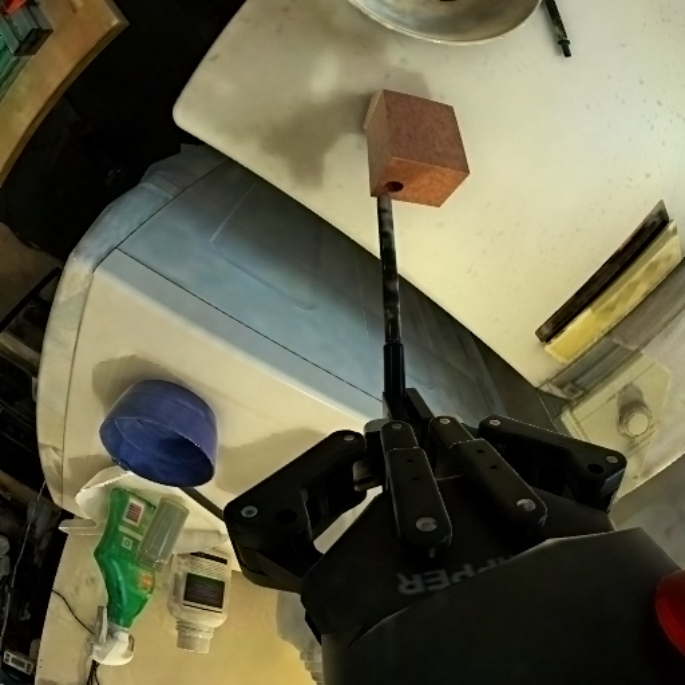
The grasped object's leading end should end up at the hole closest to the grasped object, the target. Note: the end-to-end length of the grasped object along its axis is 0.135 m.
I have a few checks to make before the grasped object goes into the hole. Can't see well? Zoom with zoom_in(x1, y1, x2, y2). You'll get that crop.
zoom_in(320, 150, 460, 290)
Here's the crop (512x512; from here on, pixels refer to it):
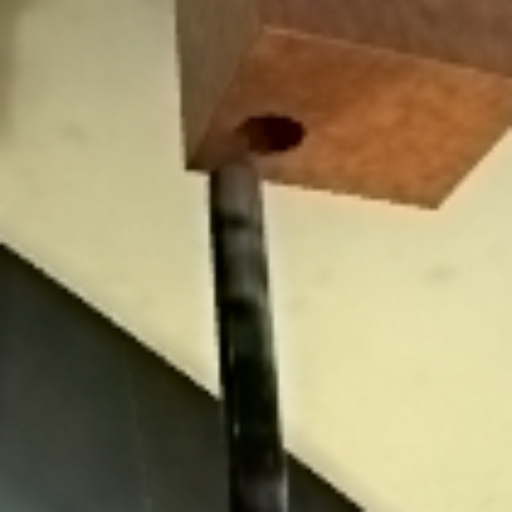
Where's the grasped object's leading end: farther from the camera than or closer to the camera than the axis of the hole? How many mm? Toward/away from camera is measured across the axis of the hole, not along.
farther, 4.1 mm
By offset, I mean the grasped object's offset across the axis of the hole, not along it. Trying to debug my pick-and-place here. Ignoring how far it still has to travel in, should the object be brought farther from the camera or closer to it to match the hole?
Closer
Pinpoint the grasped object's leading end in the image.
(232,172)
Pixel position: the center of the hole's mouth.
(269,134)
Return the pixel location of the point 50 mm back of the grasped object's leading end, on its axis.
(256,470)
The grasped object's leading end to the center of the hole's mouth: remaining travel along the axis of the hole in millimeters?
3.9 mm
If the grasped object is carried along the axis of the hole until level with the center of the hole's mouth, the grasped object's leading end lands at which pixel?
(231,151)
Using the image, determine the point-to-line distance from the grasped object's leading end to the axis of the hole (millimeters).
7.4 mm
